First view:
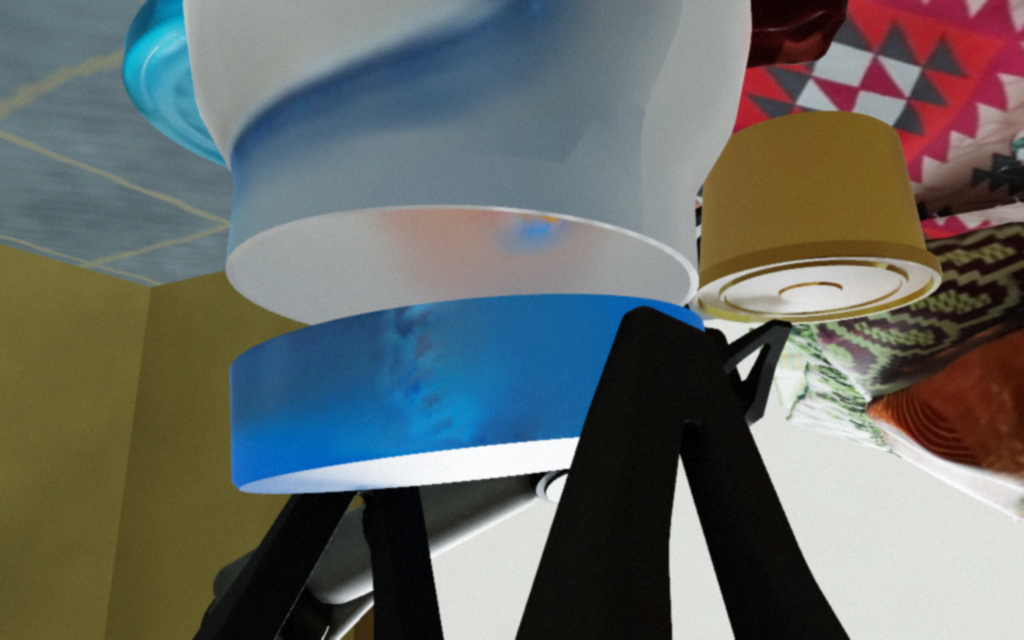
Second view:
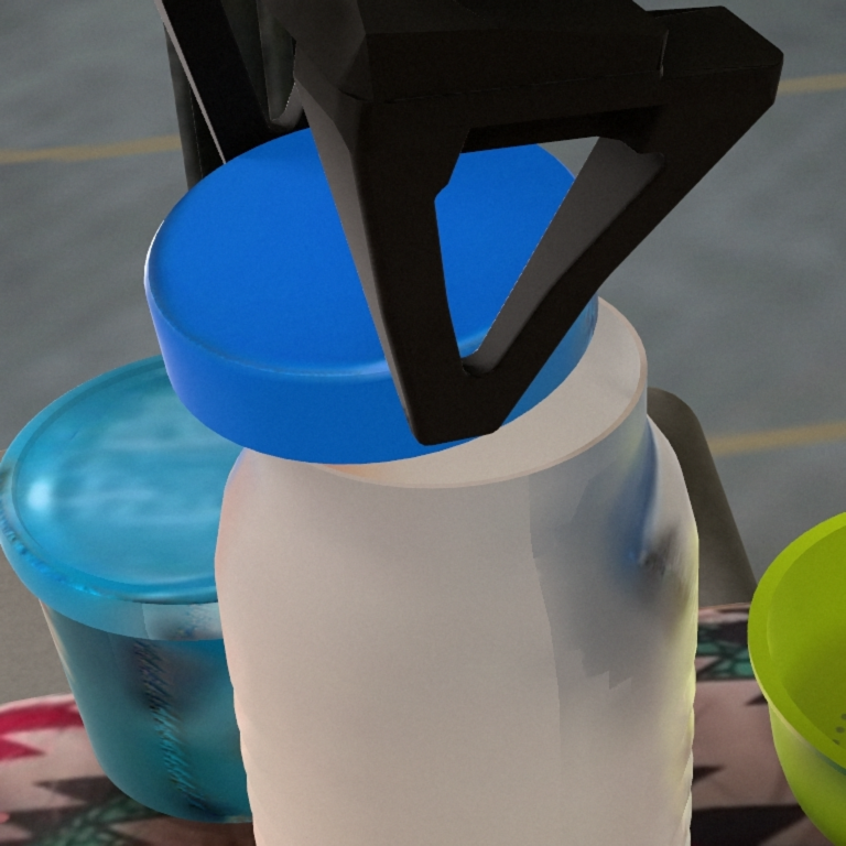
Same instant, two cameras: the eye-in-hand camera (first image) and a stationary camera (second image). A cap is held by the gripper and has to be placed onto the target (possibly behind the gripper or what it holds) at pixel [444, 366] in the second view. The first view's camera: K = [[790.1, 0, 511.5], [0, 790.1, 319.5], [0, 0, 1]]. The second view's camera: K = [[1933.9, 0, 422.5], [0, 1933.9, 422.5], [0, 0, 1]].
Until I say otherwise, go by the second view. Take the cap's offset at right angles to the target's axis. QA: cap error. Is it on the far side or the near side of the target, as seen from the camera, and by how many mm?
Far side, 5 mm
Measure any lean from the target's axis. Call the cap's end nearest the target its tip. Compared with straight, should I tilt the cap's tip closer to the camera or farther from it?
Closer to the camera.
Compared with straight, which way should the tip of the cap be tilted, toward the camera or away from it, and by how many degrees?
Toward the camera, 6°
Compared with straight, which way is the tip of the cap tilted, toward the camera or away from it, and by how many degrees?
Away from the camera, 6°
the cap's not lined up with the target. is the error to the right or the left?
to the left
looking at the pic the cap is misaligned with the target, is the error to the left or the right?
to the left
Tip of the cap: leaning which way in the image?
Right
